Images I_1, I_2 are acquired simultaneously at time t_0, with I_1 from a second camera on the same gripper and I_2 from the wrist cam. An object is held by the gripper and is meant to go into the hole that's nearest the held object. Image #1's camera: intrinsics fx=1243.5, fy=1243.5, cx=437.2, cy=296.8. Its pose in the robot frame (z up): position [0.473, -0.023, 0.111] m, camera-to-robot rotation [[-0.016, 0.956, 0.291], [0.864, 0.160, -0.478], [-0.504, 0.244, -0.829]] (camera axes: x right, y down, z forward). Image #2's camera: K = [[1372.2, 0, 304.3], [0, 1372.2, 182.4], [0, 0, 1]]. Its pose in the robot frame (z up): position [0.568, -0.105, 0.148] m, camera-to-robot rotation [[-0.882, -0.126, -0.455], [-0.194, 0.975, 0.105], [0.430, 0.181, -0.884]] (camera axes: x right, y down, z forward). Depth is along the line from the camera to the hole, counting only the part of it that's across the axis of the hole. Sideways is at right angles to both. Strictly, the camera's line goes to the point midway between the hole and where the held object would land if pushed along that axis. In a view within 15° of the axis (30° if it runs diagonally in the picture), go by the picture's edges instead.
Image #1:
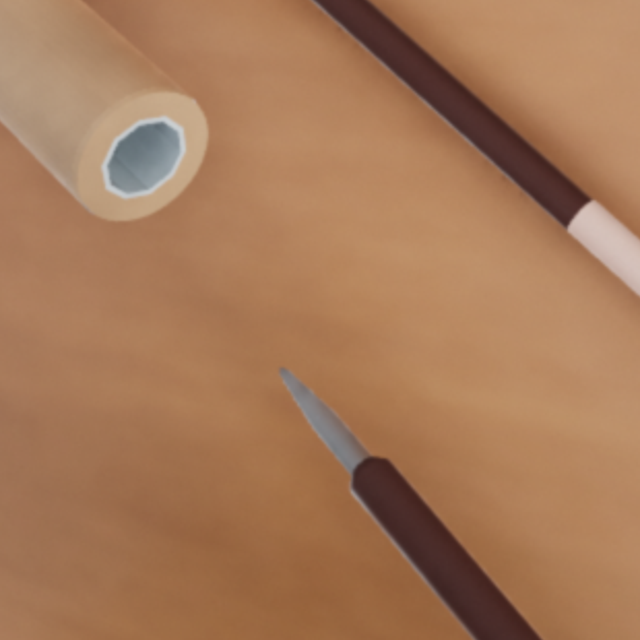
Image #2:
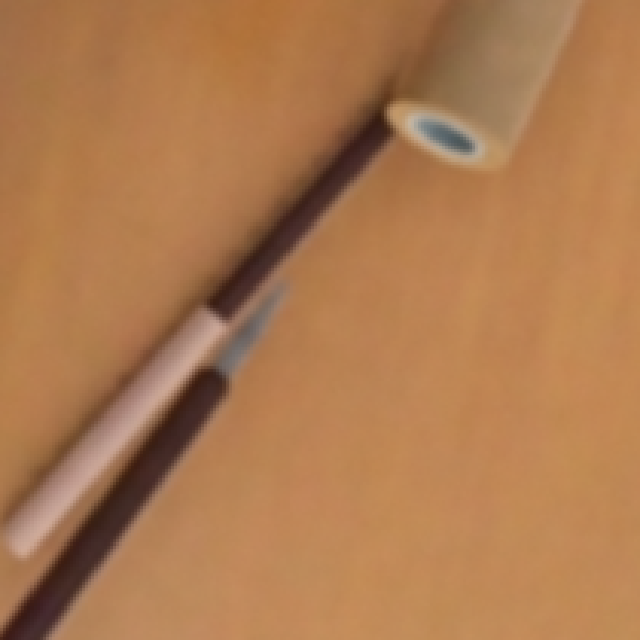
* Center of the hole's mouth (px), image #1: (144, 158)
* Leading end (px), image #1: (279, 367)
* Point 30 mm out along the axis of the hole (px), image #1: (367, 369)
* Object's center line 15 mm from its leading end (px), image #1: (394, 504)
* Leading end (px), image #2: (288, 278)
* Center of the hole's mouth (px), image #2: (445, 136)
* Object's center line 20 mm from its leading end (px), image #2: (160, 451)
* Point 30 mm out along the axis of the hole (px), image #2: (314, 407)
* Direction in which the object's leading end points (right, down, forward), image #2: [0.58, -0.76, 0.28]
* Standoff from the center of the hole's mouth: 20.6 mm
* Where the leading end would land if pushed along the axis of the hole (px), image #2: (380, 96)
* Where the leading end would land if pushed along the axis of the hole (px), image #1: (141, 229)
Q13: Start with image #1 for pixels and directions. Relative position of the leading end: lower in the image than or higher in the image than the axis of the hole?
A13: Lower
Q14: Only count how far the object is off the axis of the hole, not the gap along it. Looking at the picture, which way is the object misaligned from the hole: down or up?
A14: Down
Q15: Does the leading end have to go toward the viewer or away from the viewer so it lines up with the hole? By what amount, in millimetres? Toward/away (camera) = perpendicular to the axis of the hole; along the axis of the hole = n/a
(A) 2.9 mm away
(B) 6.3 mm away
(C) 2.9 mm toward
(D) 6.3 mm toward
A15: D
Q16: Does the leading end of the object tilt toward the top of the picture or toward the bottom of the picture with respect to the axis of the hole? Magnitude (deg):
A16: Up, 5°
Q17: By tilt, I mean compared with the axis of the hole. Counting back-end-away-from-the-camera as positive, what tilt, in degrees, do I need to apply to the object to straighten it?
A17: -9 degrees
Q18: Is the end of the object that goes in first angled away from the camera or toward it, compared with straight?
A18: toward
